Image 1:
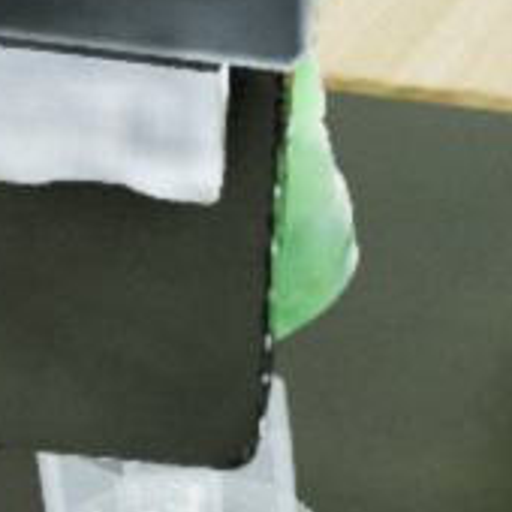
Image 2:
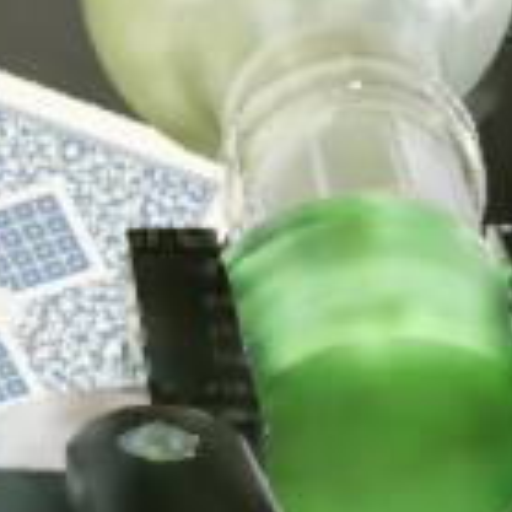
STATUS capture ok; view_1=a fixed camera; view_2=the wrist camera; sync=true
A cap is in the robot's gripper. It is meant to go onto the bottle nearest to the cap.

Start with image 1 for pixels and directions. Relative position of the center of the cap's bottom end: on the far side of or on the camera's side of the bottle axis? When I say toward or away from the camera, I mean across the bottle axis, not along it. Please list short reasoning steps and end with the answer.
Image 1: leading end at (195, 284), bottle at (162, 415)
Image 2: leading end at (348, 312), bottle at (374, 283)
Let g be the gap along the axis, d the offset away from image 1's camera, and s the offset to the right in image 1
s ≈ 3.5 mm
In image 1 it looks 9.6 mm out along the axis: 0.86 g + 0.51 d - 0.01 s = 9.6
In image 2 it looks -2.6 mm across the axis (right is positive): -0.99 d + 0.11 s = -2.6
Solving: g = 9.4 mm, d = 3.0 mm
Answer: Far side
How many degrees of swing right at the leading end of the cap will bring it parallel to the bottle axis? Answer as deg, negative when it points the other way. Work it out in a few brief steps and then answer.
Leading end at (195, 284)
10 mm back along its center line: (164, 167)
If it were straight, that would be at (183, 164)
The difference has a component of 18.9 px left
At about 13.72 px/mm, that's 18.9 / 13.72 = 1.4 mm
Its rear end leans asin(1.4 / 10) = 8° that way, so its leading end points right
Answer: -8
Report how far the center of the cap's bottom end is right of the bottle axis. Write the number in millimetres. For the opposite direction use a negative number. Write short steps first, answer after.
Leading end at (195, 284), bottle at (162, 415)
Gap along the axis ≈ 9.4 mm
Pushed straight on, it lands at (206, 391)
Its miss has a component of 46.2 px right
Scale that way ≈ 13.1 px/mm
Offset = 46.2 / 13.1 = 3.5 mm
Answer: 3.5
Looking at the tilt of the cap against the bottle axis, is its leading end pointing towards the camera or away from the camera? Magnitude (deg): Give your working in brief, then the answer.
If it were straight, the cap would be seen about 62° from end-on
It's seen about 62° from end-on
Its rear end leans 62 - 62 = 0°
Answer: 0 degrees
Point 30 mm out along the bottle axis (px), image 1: (120, 50)
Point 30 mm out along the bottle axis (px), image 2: (427, 496)
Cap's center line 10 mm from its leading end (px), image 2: (366, 395)
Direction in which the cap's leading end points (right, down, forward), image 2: [0.00, -0.61, 0.79]
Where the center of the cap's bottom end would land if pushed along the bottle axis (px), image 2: (335, 253)
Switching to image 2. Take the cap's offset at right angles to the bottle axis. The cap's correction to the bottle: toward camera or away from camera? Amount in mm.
Away from camera, 3.8 mm.
